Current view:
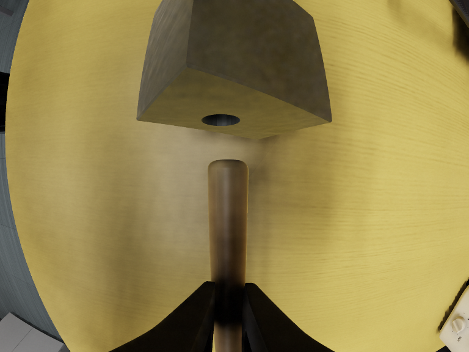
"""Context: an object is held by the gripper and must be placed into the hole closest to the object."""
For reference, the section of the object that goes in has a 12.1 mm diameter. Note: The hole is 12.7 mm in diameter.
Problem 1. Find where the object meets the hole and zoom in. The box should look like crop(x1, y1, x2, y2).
crop(110, 40, 370, 300)
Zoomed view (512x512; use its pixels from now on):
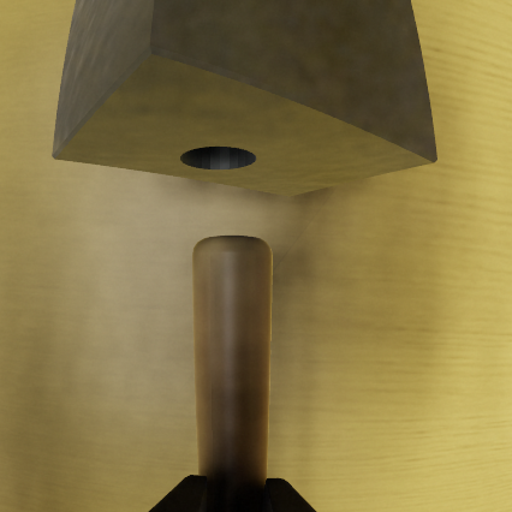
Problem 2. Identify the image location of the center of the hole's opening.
(218, 159)
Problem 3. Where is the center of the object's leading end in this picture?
(232, 238)
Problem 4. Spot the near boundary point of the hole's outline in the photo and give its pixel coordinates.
(217, 146)
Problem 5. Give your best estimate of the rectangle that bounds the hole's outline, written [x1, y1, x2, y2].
[180, 146, 256, 169]
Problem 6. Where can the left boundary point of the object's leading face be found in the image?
(193, 238)
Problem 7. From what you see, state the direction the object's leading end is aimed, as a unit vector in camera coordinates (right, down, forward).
[0.00, -1.00, 0.06]
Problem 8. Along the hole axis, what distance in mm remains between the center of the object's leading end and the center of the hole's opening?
14.1 mm
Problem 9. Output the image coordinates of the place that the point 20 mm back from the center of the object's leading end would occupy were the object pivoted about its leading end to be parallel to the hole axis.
(233, 369)
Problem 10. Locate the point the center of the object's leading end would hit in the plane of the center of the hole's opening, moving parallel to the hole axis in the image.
(232, 150)
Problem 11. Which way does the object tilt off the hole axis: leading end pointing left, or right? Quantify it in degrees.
1° right
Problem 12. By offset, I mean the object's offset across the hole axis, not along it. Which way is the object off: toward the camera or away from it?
Toward the camera, 4.3 mm.
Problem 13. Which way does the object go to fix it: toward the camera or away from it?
Away from the camera, 4.3 mm.
